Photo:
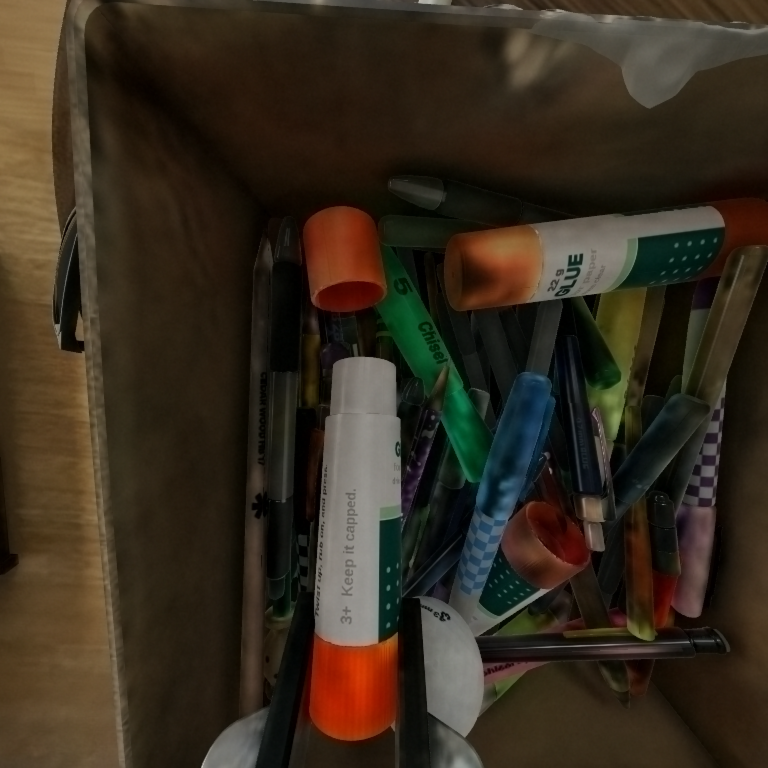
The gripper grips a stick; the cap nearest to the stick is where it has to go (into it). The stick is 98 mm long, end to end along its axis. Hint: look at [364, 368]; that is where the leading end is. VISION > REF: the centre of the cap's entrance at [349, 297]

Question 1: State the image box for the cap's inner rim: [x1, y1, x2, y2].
[314, 280, 383, 311]

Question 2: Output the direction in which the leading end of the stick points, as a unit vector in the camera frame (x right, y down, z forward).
[0.01, -0.96, 0.27]

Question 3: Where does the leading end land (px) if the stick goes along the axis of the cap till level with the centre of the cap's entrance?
[355, 308]

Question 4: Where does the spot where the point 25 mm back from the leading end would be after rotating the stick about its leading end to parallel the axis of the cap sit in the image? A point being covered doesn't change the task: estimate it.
[374, 435]

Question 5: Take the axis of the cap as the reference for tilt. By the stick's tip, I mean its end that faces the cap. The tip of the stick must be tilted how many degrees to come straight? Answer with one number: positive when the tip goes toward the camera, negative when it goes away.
+9°

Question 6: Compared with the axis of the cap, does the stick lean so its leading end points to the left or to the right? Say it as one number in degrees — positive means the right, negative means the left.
10

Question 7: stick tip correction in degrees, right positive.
-10

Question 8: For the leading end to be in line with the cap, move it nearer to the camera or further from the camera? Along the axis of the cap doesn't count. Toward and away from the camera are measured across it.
nearer

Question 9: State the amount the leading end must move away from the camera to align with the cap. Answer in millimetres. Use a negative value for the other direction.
-10.1
